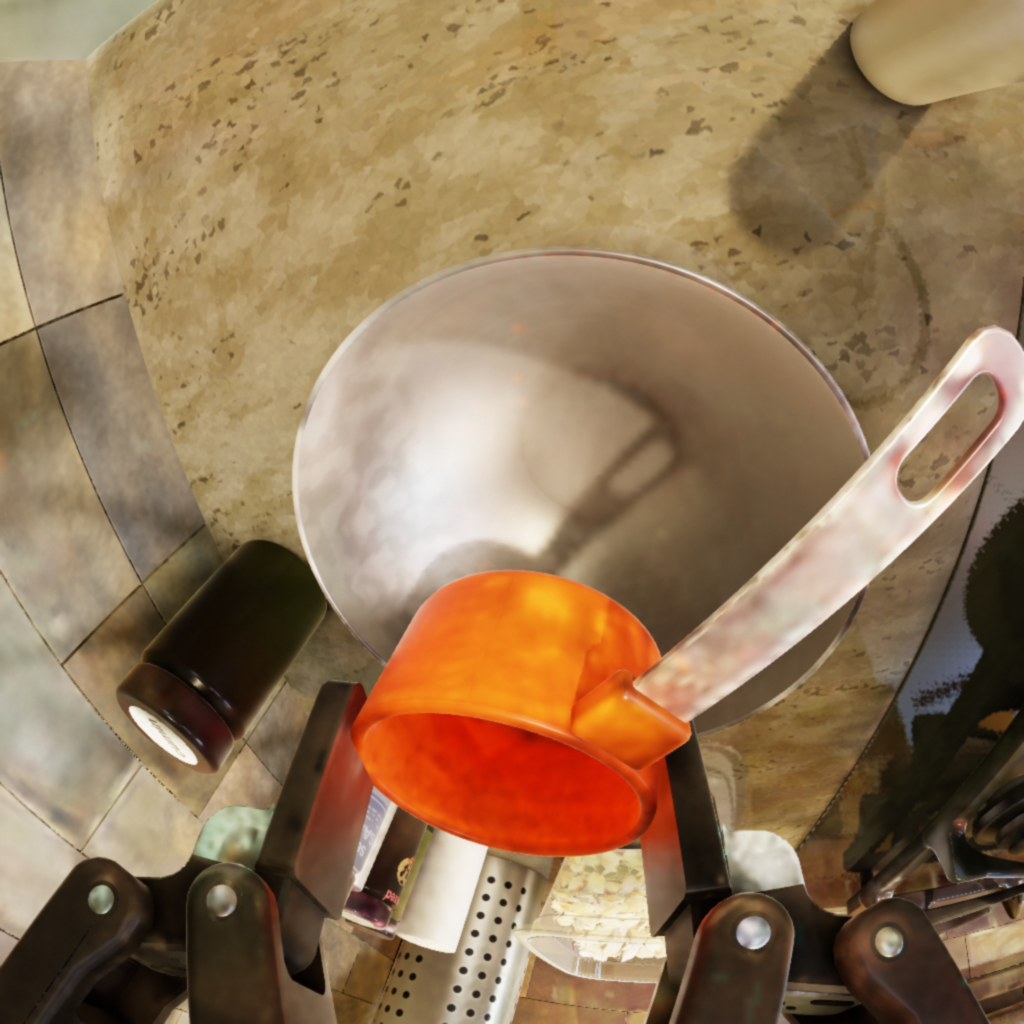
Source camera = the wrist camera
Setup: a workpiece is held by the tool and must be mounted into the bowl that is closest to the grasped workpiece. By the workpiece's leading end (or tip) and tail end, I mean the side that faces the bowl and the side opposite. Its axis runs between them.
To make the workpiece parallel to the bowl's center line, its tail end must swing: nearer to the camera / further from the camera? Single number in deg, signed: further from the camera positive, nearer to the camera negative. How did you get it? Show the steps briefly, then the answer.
Leading end at (536, 660)
30 mm back along its center line: (498, 789)
If it were straight, that would be at (500, 788)
The difference has a component of 0.8 px further from the camera
At about 2.48 px/mm, that's 0.8 / 2.48 = 0.3 mm
Its tail end leans asin(0.3 / 30) = 1° that way, so its leading end points nearer to the camera
So: -1
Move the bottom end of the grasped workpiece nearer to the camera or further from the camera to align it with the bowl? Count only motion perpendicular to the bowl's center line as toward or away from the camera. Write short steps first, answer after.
Leading end at (536, 660), bowl at (566, 579)
Gap along the axis ≈ 8.6 mm
Pushed straight in, it lands at (544, 631)
Its miss has a component of 56.0 px further from the camera
Scale that way ≈ 3.51 px/mm
Offset = 56.0 / 3.51 = 16.0 mm
So: Nearer
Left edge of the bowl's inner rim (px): (297, 507)
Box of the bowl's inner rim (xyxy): [297, 256, 873, 747]
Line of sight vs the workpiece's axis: 51 deg
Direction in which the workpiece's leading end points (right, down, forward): [0.24, -0.54, 0.80]
